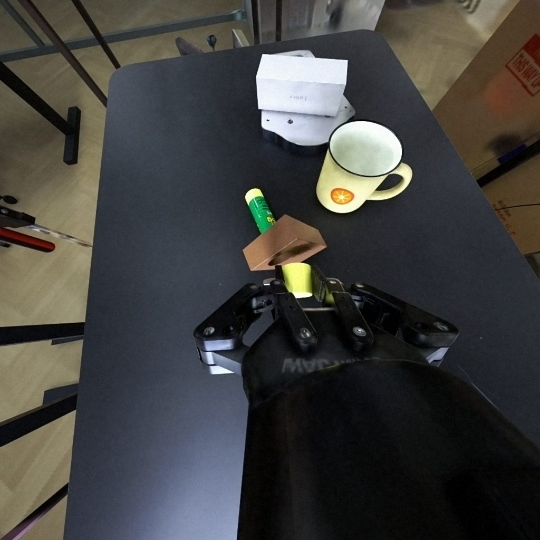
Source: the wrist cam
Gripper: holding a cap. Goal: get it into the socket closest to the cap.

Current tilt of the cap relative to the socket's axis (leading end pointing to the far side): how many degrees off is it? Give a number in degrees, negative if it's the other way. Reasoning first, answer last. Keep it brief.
If it were straight, the cap would be seen about 79° from end-on
It's seen about 71° from end-on
Its tail end leans 79 - 71 = 8° to the near side, so its leading end points to the far side
=> 8

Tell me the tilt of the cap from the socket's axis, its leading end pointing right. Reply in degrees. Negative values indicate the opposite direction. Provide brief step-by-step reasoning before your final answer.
Leading end at x=295, y=267
20 mm back along its center line: x=296, y=286
If it were straight, that would be at x=303, y=284
The difference has a component of 7.2 px left
At about 0.98 px/mm, that's 7.2 / 0.98 = 7.3 mm
Its tail end leans asin(7.3 / 20) = 21° that way, so its leading end points right
=> 21

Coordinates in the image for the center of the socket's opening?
x=280, y=259

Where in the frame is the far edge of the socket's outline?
x=282, y=262

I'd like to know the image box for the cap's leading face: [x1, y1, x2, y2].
[281, 262, 310, 271]

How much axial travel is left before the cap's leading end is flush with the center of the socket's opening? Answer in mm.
19.0 mm

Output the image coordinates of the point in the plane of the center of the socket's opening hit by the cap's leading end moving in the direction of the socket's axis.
x=288, y=252
